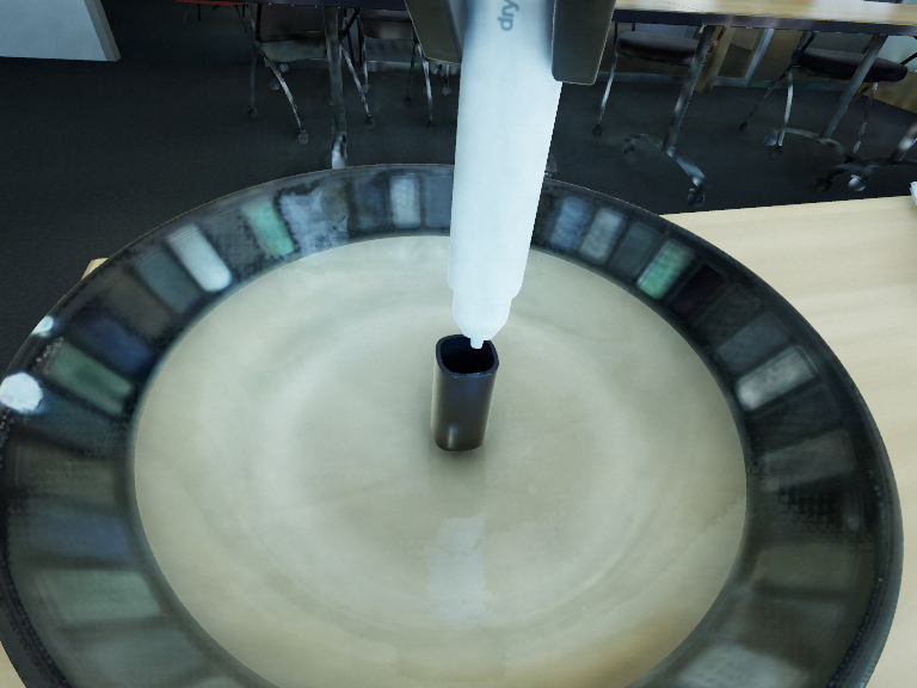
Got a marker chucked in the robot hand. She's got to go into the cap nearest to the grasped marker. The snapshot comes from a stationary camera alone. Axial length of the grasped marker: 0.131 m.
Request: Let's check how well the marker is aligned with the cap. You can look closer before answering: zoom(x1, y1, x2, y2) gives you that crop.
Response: zoom(390, 230, 570, 410)
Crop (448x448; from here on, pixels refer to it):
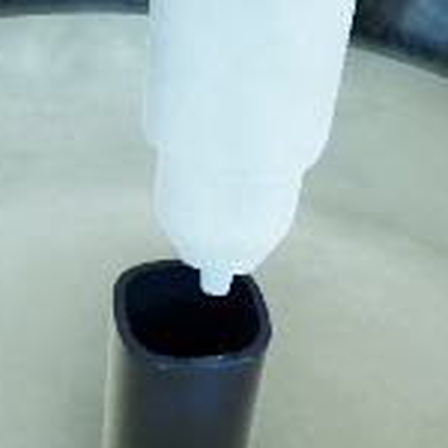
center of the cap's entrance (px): [191, 309]
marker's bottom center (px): [214, 288]
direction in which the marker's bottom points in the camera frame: [-0.06, 0.69, 0.72]
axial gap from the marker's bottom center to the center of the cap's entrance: 1.8 mm
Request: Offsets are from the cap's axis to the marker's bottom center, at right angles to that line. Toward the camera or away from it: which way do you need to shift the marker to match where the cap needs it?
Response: Toward
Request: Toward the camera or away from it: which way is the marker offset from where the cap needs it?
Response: Away
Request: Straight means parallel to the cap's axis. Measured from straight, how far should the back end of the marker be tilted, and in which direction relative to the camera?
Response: 4°, away from the camera
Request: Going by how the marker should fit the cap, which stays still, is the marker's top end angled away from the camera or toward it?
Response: The top end is angled 4 degrees toward the camera.
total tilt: 4 degrees
